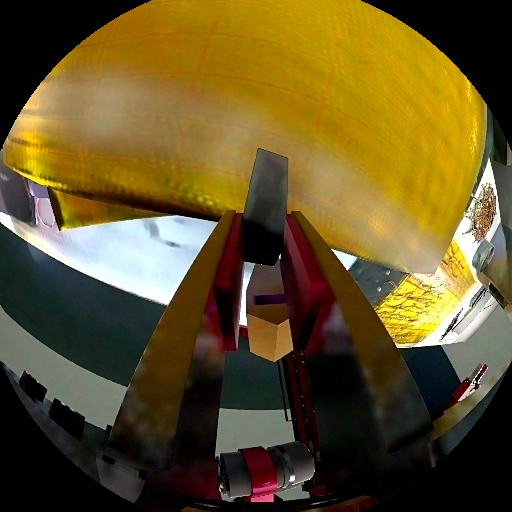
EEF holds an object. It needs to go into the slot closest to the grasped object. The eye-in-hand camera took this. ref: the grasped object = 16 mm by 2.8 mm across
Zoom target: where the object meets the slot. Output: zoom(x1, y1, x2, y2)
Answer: zoom(90, 70, 400, 380)
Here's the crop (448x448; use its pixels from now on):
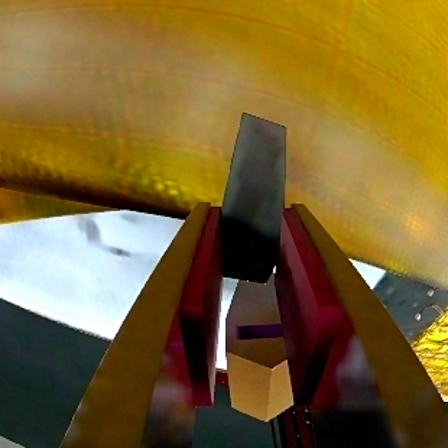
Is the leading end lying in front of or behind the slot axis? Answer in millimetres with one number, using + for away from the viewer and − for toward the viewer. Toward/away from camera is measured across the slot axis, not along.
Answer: -8.2
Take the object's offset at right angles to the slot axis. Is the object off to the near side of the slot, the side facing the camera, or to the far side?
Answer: near
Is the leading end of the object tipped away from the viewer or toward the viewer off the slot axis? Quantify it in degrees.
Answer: 4.5 degrees toward
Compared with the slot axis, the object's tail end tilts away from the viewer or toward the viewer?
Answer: Away
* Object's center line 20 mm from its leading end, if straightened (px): (248, 213)
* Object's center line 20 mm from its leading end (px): (254, 211)
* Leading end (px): (249, 281)
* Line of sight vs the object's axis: 57.8 degrees
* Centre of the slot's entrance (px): (266, 331)
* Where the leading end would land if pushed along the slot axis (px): (250, 348)
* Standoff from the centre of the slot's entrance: 28.7 mm
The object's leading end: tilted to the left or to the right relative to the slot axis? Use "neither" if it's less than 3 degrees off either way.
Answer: Left
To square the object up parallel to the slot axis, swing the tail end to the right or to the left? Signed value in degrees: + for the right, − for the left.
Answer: -4.0
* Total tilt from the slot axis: 6.1 degrees
